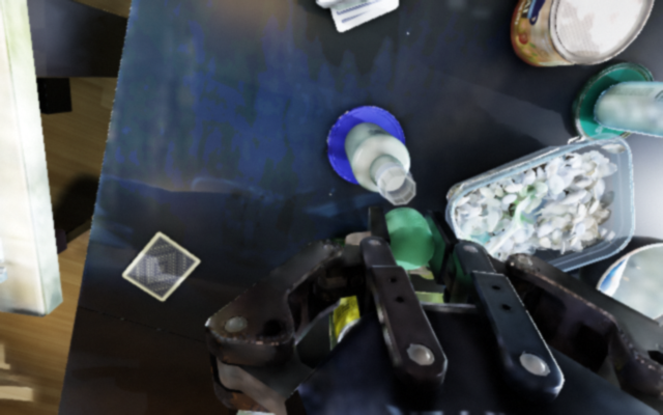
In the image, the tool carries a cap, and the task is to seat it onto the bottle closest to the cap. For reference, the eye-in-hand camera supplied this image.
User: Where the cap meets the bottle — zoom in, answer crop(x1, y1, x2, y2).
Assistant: crop(330, 140, 450, 260)
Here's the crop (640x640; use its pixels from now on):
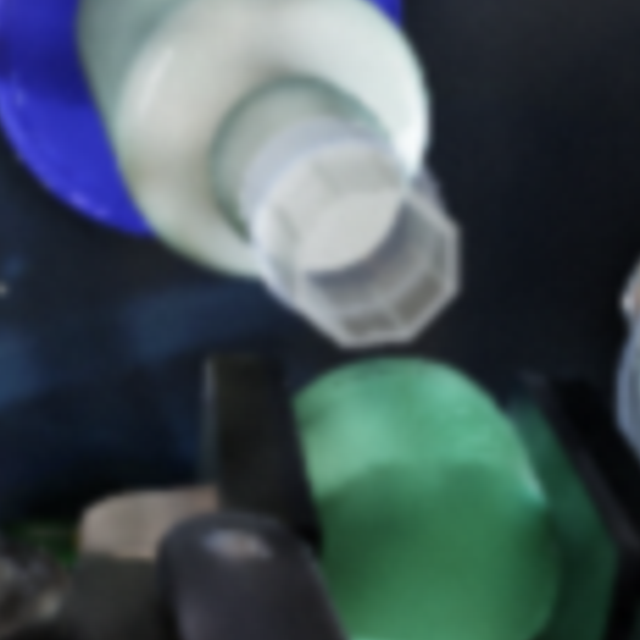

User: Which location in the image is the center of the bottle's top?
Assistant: (376, 268)

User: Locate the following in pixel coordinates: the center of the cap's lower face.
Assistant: (386, 470)

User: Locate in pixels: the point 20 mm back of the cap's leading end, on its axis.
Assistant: (419, 575)

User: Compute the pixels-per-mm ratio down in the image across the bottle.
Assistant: 8.0

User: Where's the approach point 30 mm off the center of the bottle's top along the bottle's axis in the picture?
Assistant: (448, 364)

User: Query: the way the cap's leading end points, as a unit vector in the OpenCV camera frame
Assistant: [0.06, -0.41, 0.91]

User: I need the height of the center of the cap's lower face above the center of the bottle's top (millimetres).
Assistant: 36.1 mm

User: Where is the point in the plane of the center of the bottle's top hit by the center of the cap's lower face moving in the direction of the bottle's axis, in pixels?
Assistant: (310, 339)

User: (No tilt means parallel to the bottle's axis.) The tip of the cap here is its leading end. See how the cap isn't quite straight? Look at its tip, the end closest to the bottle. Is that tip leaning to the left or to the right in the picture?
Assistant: Right

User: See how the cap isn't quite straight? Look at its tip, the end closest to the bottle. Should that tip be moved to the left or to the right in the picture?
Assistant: Left

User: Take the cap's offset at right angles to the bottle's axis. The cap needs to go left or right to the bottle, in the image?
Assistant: Right

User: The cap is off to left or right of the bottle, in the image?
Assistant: Left

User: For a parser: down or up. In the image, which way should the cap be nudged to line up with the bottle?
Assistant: up

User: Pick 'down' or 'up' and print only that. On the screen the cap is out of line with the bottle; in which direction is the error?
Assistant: down
